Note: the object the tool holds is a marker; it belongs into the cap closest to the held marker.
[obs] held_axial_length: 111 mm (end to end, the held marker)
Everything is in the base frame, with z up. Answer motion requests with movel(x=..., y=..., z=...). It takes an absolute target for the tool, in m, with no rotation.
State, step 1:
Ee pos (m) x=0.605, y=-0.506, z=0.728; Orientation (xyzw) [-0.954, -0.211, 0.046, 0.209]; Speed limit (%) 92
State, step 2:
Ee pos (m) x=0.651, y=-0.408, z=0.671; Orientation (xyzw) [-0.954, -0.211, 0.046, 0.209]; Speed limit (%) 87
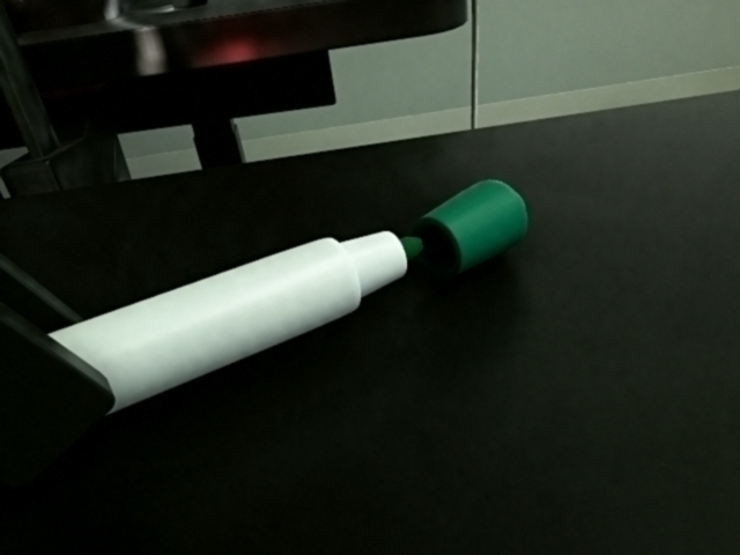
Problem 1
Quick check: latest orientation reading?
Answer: [-0.954, -0.211, 0.046, 0.209]
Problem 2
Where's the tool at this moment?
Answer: x=0.651, y=-0.408, z=0.671
